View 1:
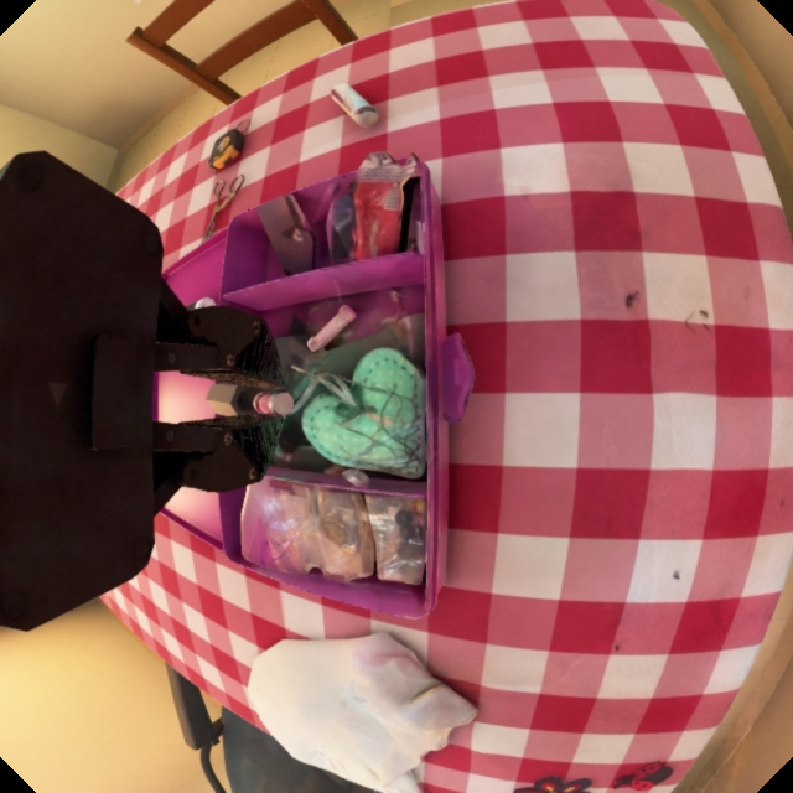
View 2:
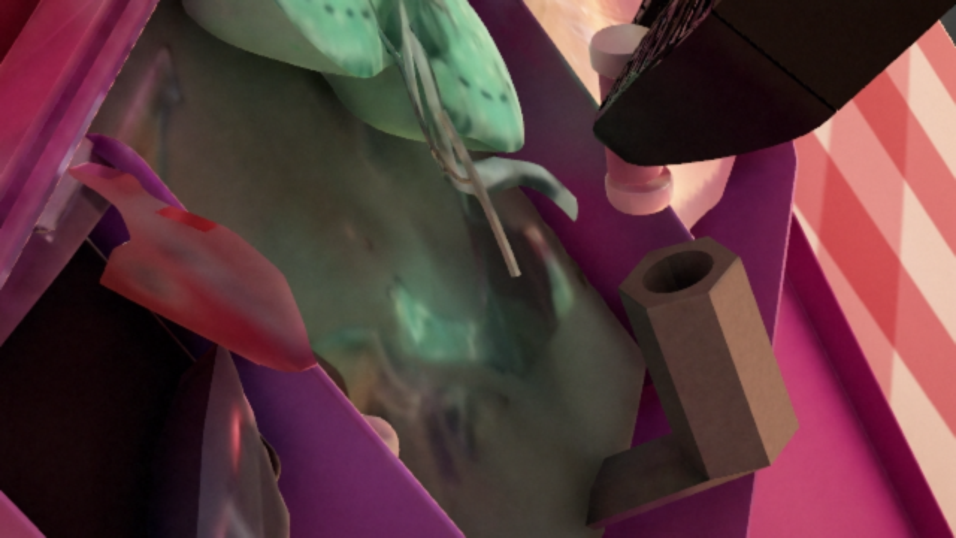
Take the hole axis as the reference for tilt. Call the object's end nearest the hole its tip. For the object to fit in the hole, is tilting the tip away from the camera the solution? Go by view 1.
No
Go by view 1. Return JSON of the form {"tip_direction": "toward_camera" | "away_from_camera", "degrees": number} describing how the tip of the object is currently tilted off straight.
{"tip_direction": "away_from_camera", "degrees": 15.6}
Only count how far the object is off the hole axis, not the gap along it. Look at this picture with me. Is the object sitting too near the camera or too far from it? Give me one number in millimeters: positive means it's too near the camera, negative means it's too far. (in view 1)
-1.8 mm
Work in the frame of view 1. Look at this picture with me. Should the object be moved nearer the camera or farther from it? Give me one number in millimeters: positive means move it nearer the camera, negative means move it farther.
+1.8 mm
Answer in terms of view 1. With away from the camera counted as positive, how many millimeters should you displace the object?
-1.8 mm
